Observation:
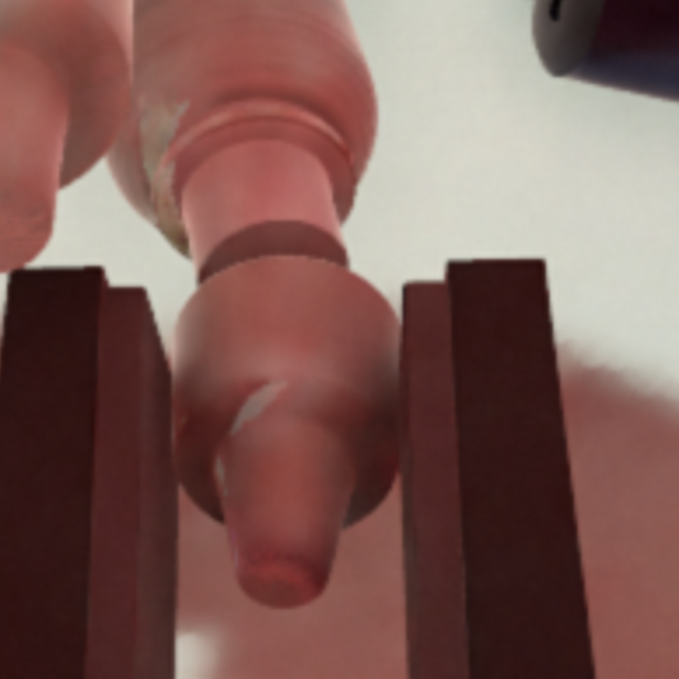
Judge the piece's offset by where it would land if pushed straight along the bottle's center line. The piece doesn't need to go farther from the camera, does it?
No, it doesn't.

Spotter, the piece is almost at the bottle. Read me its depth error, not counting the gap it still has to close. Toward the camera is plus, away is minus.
-2.2 mm

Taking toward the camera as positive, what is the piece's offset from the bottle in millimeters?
-2.2 mm

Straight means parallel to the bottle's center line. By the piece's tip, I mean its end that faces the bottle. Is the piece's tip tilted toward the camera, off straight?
No.

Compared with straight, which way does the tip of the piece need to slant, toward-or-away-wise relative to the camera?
Toward the camera

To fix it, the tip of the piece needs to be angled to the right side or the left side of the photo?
It needs to be angled to the left side.

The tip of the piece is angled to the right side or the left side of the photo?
It is angled to the right side.

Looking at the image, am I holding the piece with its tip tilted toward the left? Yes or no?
No
